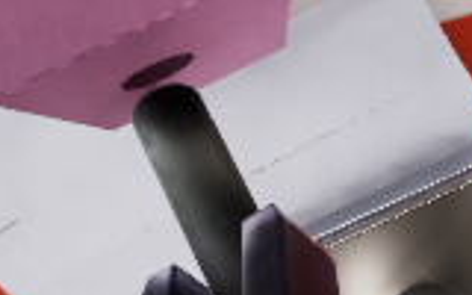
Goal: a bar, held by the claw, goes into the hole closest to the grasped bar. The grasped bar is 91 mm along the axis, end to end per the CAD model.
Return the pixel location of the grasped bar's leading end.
x=158, y=92

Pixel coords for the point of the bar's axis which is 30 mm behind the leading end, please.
x=220, y=219

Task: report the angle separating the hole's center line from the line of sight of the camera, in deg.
77°

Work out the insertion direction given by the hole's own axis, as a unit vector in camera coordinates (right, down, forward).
[-0.44, -0.90, 0.04]

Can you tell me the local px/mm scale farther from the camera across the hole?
1.1

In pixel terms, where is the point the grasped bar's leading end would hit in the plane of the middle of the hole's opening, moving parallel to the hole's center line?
x=151, y=78

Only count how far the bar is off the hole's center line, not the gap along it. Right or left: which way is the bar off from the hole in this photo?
It's off to the left.

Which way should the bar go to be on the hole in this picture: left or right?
right

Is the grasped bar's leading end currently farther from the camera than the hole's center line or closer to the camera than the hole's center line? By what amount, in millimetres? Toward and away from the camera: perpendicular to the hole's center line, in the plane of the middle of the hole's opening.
Hard to tell from this view: somewhere between 0 mm and 12 mm farther. A closer look or another angle would help.

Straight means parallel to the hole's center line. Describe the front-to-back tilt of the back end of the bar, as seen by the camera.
Leaning toward the camera

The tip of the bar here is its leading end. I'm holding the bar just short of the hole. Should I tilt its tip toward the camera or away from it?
Toward the camera.
